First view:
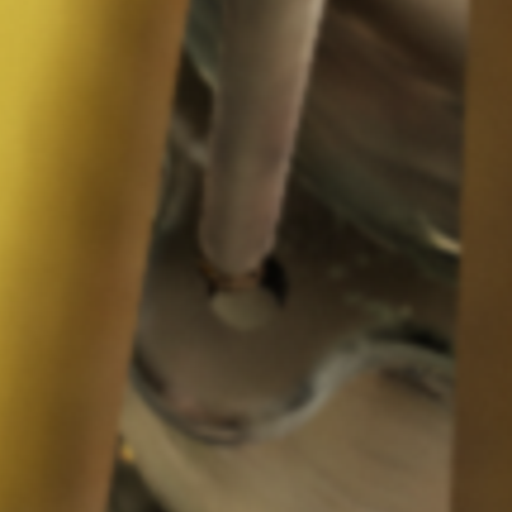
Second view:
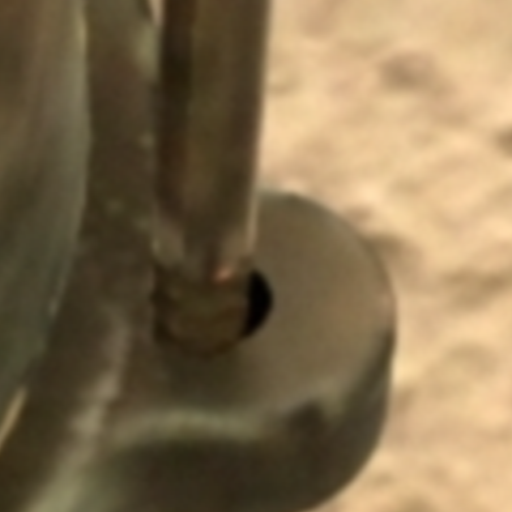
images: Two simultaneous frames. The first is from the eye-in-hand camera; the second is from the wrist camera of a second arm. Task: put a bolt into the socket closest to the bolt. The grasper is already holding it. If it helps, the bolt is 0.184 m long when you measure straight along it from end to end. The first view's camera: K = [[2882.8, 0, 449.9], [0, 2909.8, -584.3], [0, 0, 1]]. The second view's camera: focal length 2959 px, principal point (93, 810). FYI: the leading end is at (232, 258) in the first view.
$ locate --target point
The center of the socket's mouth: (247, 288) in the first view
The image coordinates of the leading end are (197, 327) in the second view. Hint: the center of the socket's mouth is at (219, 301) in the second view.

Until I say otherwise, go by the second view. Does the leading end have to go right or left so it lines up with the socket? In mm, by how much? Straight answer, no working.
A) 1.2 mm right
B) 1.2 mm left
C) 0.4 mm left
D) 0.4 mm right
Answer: A
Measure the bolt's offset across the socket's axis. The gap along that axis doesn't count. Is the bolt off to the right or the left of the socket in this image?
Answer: The left
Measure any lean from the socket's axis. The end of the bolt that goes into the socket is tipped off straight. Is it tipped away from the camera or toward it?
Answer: toward
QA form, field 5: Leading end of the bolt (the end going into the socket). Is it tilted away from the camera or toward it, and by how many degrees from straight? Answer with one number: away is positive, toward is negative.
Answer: -2°
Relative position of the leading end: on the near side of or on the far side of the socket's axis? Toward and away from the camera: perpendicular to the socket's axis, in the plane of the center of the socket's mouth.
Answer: Near side
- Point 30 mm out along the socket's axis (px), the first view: (262, 175)
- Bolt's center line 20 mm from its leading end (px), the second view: (212, 76)
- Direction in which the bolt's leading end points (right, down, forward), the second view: [-0.01, 0.47, 0.88]
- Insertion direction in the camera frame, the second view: [0.03, 0.45, 0.89]
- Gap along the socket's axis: 0.4 mm
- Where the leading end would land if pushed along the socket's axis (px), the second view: (197, 331)
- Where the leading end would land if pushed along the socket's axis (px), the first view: (232, 260)
